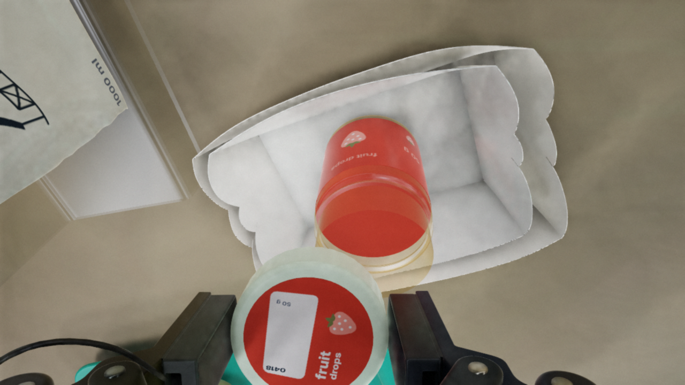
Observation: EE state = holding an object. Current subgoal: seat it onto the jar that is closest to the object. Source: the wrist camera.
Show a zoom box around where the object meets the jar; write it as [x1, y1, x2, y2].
[120, 15, 490, 385]
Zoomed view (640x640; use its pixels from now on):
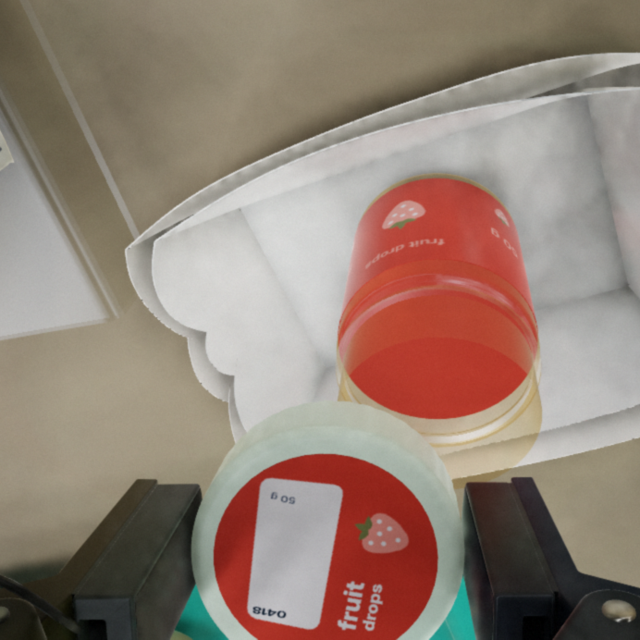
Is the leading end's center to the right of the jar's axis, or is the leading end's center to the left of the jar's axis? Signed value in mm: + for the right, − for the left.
-22.4
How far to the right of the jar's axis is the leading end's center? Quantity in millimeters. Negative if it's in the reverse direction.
-22.4
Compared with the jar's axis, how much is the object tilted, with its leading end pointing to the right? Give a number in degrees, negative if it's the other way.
-1.3
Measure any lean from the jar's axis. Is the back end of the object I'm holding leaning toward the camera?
Yes.
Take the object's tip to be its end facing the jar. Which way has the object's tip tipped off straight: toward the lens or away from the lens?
Away from the lens, by 24.2°.
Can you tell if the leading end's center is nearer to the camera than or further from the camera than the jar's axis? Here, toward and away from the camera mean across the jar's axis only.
further
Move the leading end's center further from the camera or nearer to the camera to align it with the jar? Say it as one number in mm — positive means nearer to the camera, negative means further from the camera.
14.8
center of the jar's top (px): (438, 420)
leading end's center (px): (333, 519)
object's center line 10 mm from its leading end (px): (330, 541)
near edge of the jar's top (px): (447, 336)
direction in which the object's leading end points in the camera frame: [0.00, -0.17, 0.98]
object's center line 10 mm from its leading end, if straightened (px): (328, 557)
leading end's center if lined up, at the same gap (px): (439, 479)
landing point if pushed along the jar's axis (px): (341, 460)
